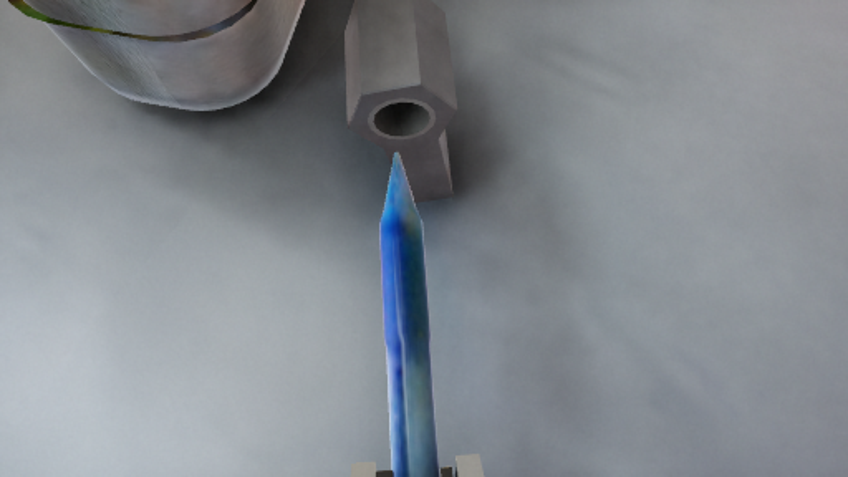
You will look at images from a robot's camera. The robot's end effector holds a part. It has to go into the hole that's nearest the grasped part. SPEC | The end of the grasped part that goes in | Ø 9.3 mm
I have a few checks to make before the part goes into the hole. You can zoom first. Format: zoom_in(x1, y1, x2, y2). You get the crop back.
zoom_in(260, 50, 520, 310)
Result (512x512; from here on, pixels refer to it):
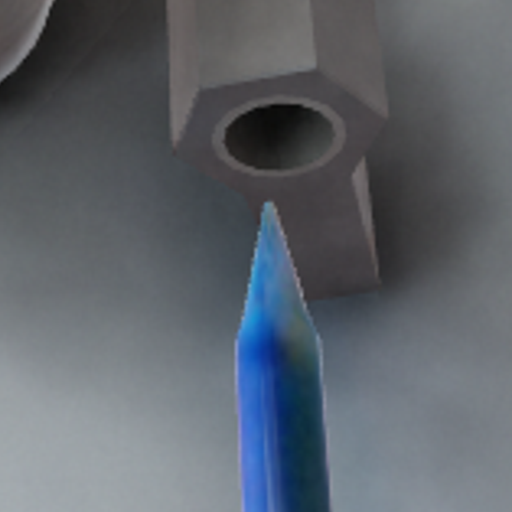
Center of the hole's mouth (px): (279, 138)
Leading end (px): (269, 203)
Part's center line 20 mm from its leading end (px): (279, 356)
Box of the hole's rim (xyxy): [223, 103, 335, 170]
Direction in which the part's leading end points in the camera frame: [-0.08, -0.91, 0.41]
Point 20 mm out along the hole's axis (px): (290, 279)
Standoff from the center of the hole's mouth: 11.0 mm
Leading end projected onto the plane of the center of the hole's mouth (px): (263, 127)
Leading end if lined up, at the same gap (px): (285, 214)
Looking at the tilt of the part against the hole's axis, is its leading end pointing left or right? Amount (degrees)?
0°
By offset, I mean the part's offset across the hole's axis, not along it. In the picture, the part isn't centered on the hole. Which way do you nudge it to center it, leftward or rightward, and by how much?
Rightward, 1.8 mm
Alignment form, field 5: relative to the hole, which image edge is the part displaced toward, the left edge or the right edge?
Left edge
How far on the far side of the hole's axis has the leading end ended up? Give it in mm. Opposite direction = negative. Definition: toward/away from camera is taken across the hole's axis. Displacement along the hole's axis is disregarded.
-2.5
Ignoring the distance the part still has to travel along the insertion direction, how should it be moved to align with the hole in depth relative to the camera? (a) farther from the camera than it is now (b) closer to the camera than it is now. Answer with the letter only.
a
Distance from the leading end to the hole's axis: 3.1 mm
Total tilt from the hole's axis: 1°
